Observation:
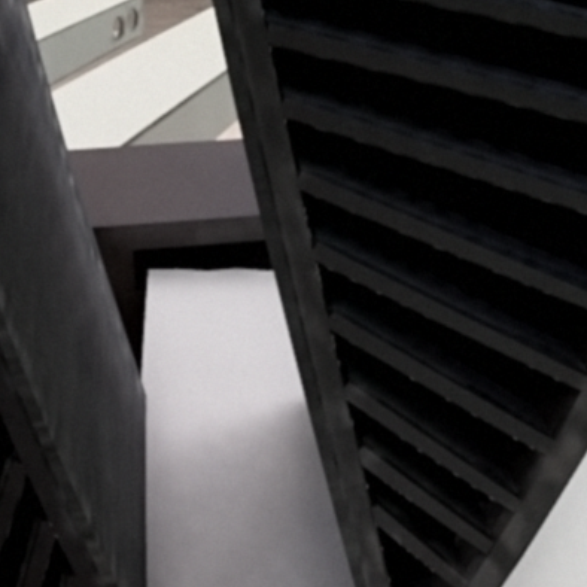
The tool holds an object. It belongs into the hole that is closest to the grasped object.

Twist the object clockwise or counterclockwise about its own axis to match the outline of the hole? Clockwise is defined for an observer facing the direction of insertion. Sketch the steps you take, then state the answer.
Across its leading end, its midline runs from (148, 274) to (295, 273)
Matched to the hole, that would run from (149, 277) to (295, 270)
So it's rolled about 3° clockwise
=> Counterclockwise
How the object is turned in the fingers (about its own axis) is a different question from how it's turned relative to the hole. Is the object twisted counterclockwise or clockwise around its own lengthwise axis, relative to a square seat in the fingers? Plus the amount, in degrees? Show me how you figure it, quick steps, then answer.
Across its leading end, its midline runs from (148, 274) to (295, 273)
Square in the fingers, that would run from (151, 290) to (293, 257)
So it's rolled about 14° clockwise
=> 14° clockwise
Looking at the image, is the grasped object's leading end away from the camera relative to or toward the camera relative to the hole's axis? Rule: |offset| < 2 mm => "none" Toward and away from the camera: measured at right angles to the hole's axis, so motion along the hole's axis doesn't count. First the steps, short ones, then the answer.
Leading end at (222, 274), hole at (222, 263)
Gap along the axis ≈ 2.0 mm
Pushed straight in, it lands at (219, 265)
Its miss has a component of 0.8 px away from the camera
Scale that way ≈ 9.31 px/mm
Offset = 0.8 / 9.31 = 0.1 mm
=> none
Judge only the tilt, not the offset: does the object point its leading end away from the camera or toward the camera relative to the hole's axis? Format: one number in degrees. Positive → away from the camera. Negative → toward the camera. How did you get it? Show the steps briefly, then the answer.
If it were straight, the object would be seen about 26° from end-on
It's seen about 25° from end-on
Its back end leans 26 - 25 = 1° toward the camera, so its leading end points away from the camera
=> 1
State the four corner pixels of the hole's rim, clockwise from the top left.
(131, 249), (309, 236), (309, 276), (135, 291)
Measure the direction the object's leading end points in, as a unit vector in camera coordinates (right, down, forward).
[-0.20, -0.35, 0.92]
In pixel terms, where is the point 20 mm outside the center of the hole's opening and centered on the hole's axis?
(251, 368)
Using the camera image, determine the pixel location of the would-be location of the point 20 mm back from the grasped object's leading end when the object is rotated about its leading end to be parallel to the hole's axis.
(252, 383)
